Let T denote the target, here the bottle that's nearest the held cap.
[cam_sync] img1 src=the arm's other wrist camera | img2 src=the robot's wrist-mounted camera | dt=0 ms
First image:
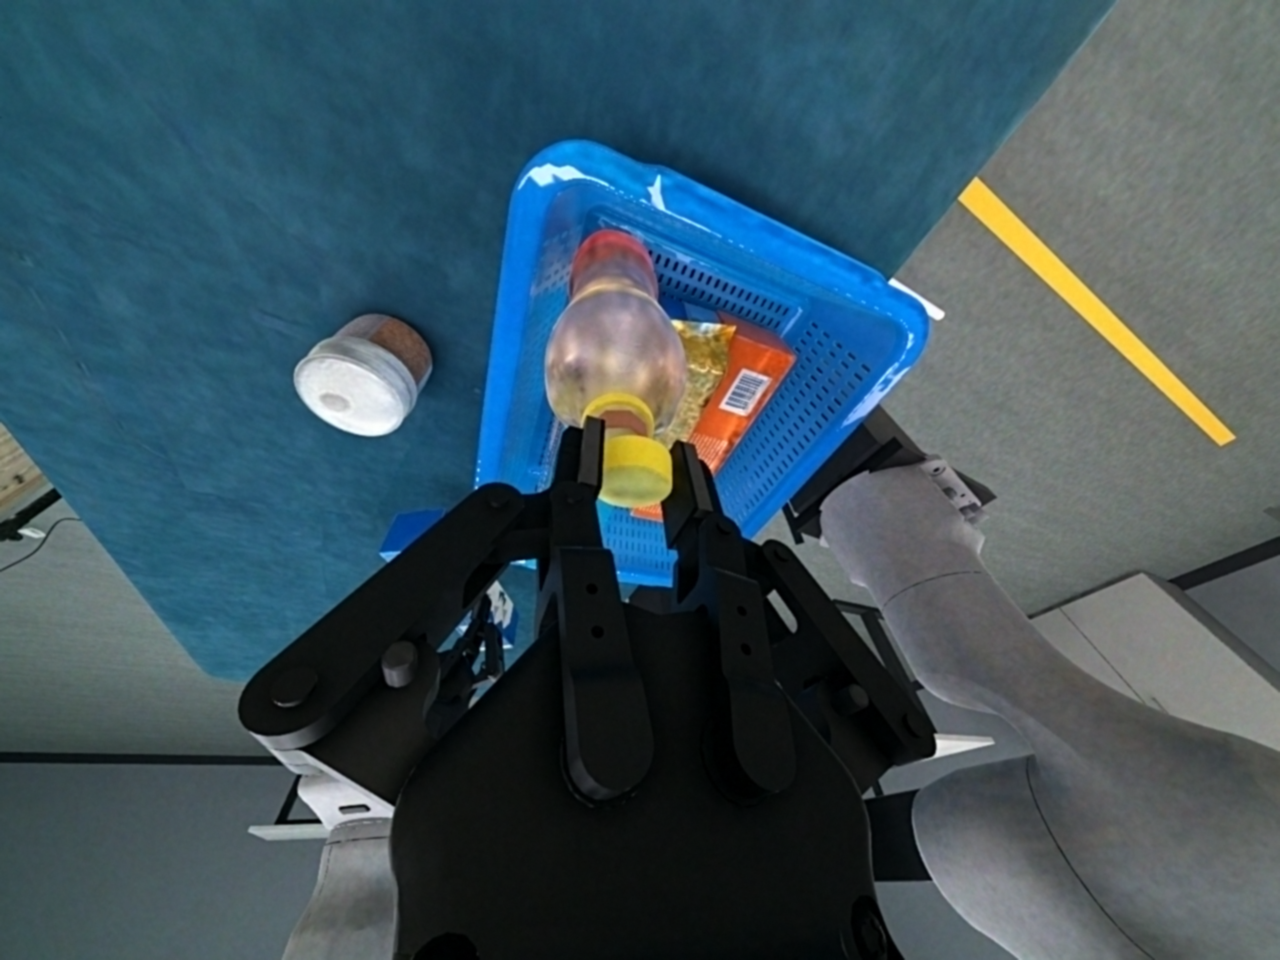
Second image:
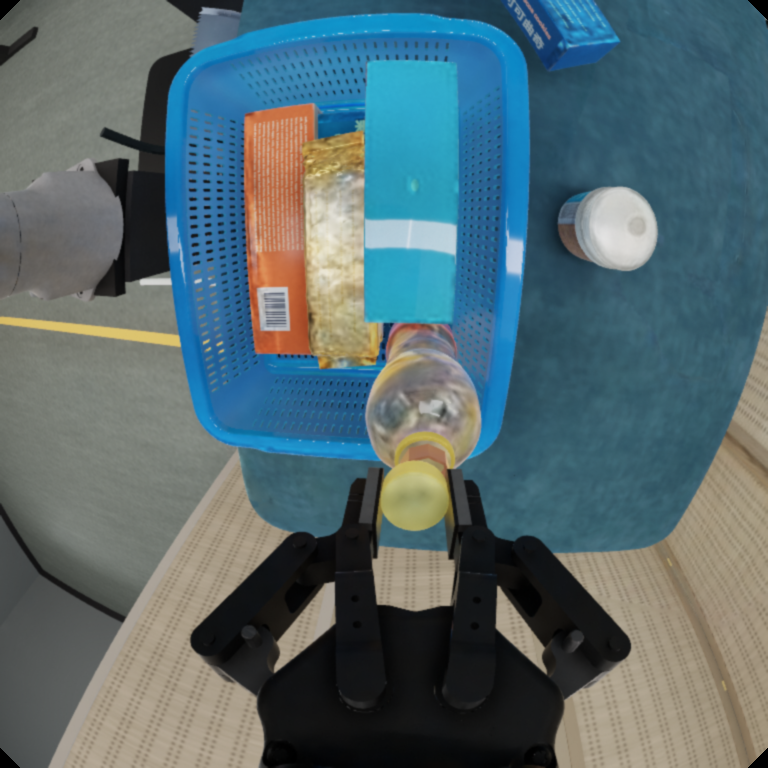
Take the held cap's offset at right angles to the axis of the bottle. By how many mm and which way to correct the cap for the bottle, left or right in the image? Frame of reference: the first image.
5.1 mm left
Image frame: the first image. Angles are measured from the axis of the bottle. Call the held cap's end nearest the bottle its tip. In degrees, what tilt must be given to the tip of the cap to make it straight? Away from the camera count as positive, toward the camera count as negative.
+13°
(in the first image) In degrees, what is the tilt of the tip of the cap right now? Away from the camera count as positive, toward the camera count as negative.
-13°
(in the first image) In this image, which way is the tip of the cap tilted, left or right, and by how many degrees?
Right, 5 degrees
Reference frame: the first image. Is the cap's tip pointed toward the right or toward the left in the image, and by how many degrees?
Toward the right, 5°
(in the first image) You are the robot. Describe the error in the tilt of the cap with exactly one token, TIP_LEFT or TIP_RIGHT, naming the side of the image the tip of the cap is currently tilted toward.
TIP_RIGHT
